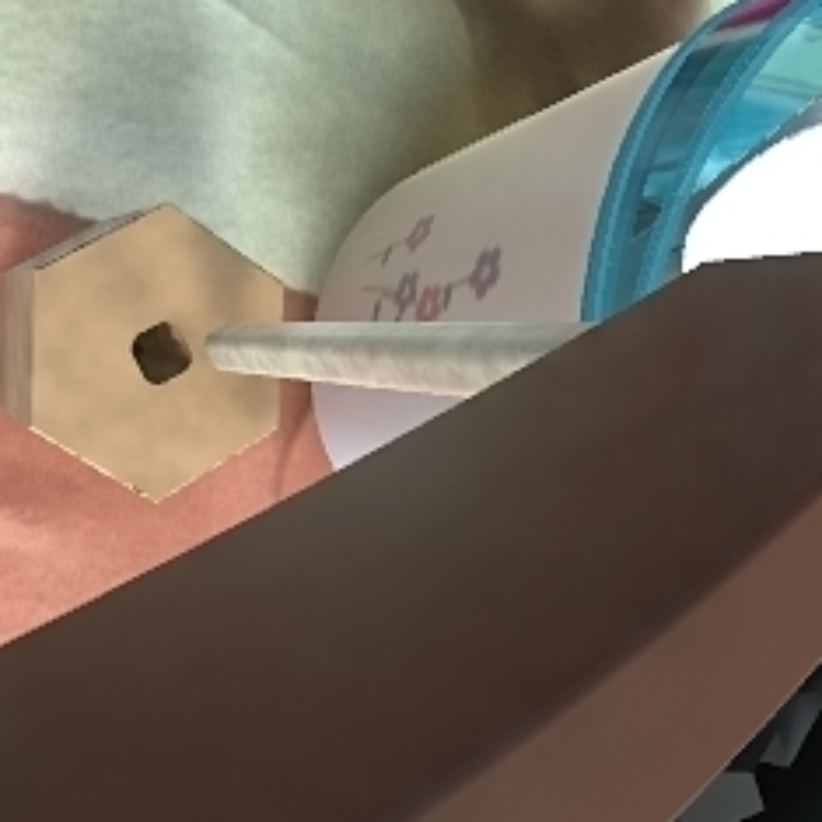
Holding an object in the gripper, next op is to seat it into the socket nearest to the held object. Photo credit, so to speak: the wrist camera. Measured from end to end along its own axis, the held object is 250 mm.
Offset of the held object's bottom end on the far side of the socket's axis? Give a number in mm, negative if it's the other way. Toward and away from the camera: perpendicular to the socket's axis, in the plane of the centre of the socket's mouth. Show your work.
Leading end at (225, 346), socket at (161, 353)
Gap along the axis ≈ 6.7 mm
Pushed straight in, it lands at (211, 344)
Its miss has a component of 47.6 px farther from the camera
Scale that way ≈ 5.57 px/mm
Offset = 47.6 / 5.57 = 8.5 mm
Answer: 8.5

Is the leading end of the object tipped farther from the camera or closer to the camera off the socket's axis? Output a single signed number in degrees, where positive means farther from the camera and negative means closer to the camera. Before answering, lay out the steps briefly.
Leading end at (225, 346)
50 mm back along its center line: (369, 354)
If it were straight, that would be at (374, 364)
The difference has a component of 6.6 px closer to the camera
At about 7.23 px/mm, that's 6.6 / 7.23 = 0.9 mm
Its back end leans asin(0.9 / 50) = 1° that way, so its leading end points farther from the camera
Answer: 1

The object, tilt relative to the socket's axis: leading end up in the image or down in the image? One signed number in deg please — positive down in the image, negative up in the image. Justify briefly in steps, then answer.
Leading end at (225, 346)
50 mm back along its center line: (369, 354)
If it were straight, that would be at (374, 364)
The difference has a component of 9.0 px up in the image
At about 8.32 px/mm, that's 9.0 / 8.32 = 1.1 mm
Its back end leans asin(1.1 / 50) = 1° that way, so its leading end points down in the image
Answer: 1
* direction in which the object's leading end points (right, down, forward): [-0.40, 0.00, 0.92]
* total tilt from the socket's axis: 2°
